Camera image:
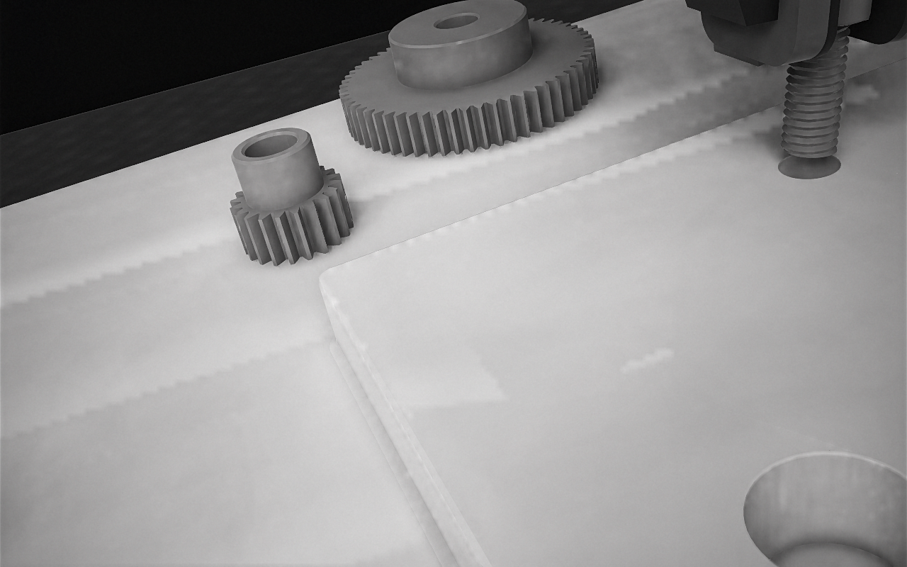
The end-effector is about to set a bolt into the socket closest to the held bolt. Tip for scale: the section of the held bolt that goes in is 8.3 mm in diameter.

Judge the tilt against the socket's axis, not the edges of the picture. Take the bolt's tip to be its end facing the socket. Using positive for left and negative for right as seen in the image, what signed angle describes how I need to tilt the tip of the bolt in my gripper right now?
-5°
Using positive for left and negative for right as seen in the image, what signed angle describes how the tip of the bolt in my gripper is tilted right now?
5°
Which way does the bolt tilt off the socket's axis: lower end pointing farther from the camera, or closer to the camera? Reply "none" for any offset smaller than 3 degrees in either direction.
Closer
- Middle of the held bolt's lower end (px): (808, 148)
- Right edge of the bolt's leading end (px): (837, 149)
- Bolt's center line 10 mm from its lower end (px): (814, 85)
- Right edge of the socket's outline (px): (840, 163)
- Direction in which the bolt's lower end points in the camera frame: [0.09, 0.88, 0.47]
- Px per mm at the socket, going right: 6.9
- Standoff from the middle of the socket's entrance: 2.5 mm
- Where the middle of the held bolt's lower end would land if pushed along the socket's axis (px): (808, 163)
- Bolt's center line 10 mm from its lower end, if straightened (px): (808, 87)
